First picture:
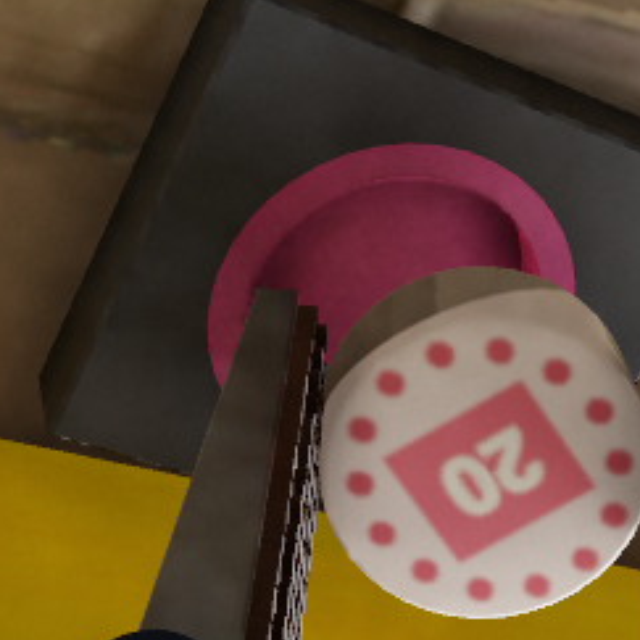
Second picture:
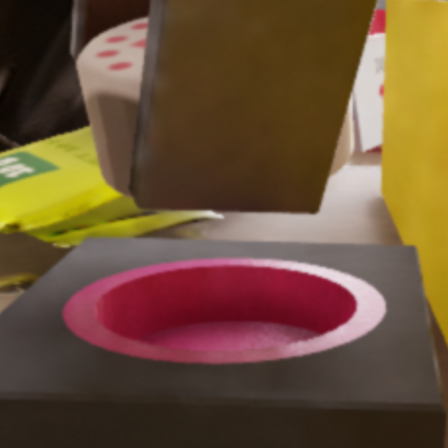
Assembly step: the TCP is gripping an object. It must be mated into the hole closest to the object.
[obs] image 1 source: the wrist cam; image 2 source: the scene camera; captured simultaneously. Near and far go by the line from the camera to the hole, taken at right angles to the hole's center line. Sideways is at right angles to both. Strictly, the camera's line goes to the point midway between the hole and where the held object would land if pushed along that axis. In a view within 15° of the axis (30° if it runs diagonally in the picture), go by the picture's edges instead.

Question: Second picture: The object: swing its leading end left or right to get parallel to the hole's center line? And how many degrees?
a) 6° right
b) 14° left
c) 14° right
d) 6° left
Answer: d
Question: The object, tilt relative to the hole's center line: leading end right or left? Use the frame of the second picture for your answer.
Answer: Right
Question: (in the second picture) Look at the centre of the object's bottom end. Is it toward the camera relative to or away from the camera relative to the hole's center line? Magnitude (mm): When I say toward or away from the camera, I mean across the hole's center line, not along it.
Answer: Away, 5.1 mm
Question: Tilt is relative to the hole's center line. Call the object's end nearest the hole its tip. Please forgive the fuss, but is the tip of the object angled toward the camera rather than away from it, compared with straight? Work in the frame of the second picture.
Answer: No
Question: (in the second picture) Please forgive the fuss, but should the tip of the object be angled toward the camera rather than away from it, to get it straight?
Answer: Yes
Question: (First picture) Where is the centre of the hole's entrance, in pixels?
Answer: [395, 317]
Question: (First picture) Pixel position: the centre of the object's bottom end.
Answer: [477, 415]
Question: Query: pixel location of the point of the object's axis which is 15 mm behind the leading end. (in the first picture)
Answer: [488, 470]
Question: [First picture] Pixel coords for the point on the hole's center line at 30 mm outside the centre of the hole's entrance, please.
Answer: [457, 451]
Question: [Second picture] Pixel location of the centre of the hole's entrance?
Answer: [228, 302]
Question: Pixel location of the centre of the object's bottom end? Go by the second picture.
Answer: [228, 152]
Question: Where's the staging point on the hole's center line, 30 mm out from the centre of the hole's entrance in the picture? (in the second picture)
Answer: [222, 83]
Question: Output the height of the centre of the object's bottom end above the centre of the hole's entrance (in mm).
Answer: 20.2 mm
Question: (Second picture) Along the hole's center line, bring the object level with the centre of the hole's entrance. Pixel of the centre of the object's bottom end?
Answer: [231, 290]
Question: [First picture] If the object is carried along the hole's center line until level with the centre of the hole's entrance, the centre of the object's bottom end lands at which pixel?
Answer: [434, 328]
